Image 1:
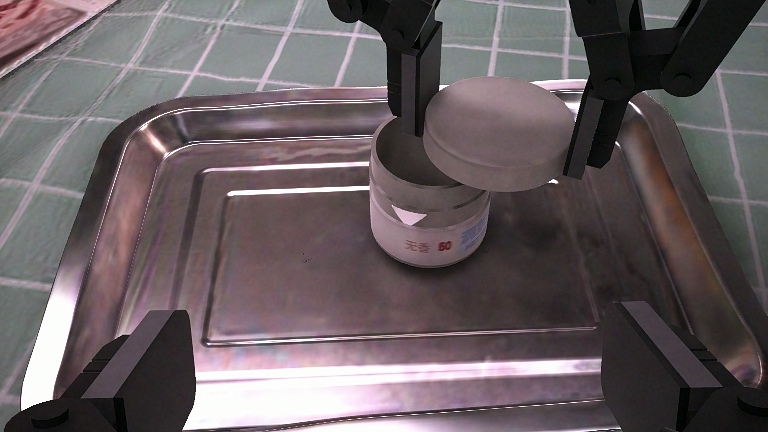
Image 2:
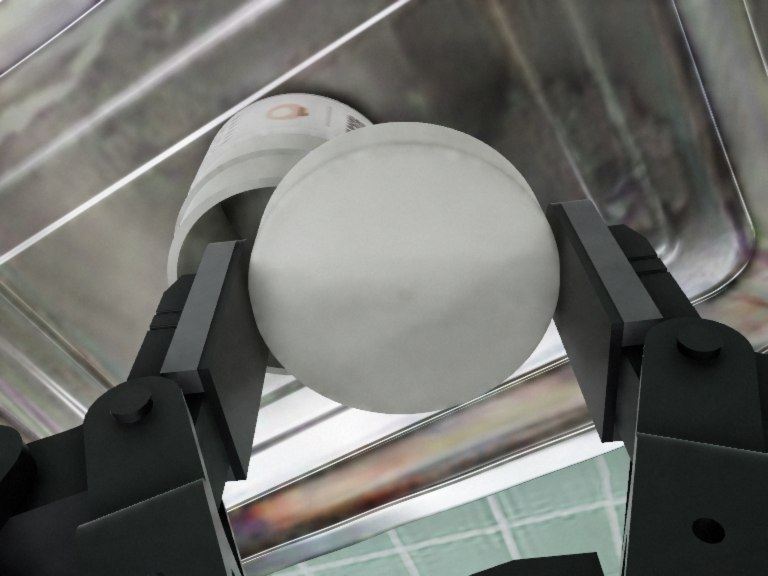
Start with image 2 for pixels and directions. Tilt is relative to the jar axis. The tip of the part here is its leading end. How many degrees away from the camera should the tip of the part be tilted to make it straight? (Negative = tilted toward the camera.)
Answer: -3.5°
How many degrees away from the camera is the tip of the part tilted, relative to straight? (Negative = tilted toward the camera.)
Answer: 3.5°
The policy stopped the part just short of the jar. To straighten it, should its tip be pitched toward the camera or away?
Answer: Its tip should be pitched toward the camera.
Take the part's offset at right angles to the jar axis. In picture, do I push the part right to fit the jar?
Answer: No
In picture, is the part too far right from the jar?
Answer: Yes
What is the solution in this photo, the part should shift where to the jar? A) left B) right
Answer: A
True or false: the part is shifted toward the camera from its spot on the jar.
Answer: True
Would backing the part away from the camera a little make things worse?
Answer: No
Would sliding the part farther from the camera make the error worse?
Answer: No
